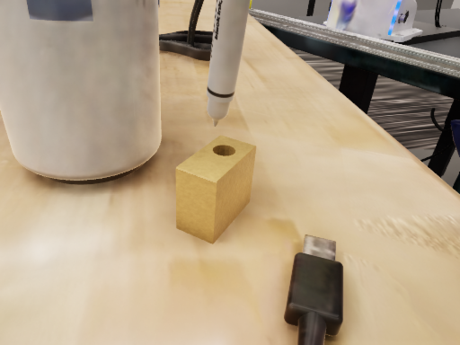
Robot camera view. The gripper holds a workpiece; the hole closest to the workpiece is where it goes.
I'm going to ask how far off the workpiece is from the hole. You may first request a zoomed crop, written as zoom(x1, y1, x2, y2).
zoom(120, 30, 270, 180)
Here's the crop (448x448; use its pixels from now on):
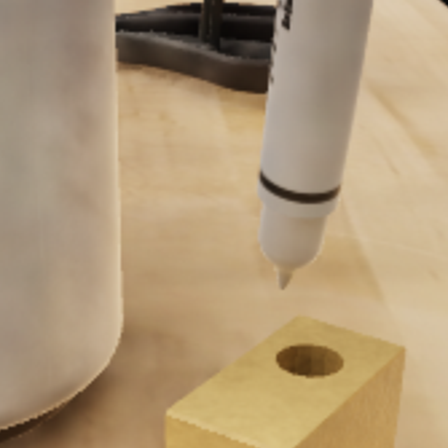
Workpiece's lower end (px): (282, 287)
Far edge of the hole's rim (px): (310, 344)
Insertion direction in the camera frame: [-0.07, 0.85, 0.53]
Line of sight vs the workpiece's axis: 53°
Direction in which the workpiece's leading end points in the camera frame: [-0.16, 0.70, 0.69]
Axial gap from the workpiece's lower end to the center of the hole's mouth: 8 mm
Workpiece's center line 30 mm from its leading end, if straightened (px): (294, 62)
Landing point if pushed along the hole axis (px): (279, 339)

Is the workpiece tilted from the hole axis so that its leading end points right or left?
Left

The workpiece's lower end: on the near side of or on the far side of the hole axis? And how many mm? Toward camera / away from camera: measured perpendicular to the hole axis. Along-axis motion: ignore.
Far side, 5 mm

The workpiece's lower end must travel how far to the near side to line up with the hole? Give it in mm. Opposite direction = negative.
5

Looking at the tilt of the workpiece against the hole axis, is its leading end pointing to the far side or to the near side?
Far side

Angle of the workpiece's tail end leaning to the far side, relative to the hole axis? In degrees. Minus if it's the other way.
-13
